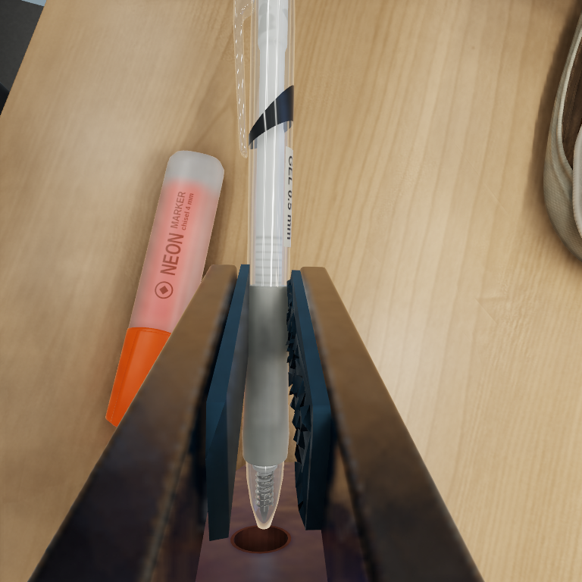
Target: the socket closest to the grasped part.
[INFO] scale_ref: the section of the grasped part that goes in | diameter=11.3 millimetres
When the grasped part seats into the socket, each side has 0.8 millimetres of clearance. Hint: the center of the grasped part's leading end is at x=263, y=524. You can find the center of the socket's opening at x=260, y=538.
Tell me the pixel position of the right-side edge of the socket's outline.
x=288, y=537

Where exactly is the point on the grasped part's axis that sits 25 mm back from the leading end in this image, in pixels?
x=265, y=426

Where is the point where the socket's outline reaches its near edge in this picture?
x=260, y=551

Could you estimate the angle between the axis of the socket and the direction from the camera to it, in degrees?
66

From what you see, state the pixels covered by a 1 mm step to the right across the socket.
4.2

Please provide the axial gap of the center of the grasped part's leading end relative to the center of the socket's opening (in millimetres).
2.1

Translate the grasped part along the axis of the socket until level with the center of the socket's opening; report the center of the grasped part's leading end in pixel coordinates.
x=263, y=534

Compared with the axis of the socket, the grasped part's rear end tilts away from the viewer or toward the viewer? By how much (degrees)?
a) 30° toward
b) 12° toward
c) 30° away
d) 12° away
b

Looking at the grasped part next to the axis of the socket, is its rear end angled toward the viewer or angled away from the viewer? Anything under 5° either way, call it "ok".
toward

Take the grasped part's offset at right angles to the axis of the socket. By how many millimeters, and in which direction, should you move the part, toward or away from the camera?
2.1 mm toward the camera

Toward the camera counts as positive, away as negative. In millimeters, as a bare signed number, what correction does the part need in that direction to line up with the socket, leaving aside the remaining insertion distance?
2.1

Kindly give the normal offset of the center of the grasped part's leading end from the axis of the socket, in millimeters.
2.2
